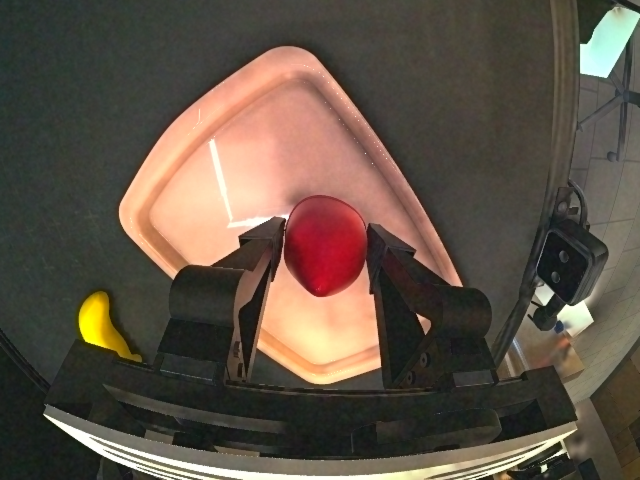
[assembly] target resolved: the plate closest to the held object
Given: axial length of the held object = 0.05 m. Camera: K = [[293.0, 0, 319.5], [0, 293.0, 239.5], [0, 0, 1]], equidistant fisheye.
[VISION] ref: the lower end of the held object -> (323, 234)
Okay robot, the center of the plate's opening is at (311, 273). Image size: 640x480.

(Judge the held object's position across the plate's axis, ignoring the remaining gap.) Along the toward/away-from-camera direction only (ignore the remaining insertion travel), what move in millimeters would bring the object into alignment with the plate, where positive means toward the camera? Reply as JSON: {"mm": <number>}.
{"mm": -30.7}
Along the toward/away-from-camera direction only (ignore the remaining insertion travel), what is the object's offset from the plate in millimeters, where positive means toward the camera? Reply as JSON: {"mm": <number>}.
{"mm": 30.7}
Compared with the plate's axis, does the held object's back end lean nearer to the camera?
Yes
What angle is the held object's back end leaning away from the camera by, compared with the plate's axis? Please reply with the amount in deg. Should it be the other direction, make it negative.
-7
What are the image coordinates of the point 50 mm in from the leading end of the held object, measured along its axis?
(327, 289)
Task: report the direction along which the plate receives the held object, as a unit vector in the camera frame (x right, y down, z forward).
[0.00, -0.52, 0.85]
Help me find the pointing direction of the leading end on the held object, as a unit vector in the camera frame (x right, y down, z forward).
[-0.01, -0.42, 0.91]
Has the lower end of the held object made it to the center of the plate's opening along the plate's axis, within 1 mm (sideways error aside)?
No
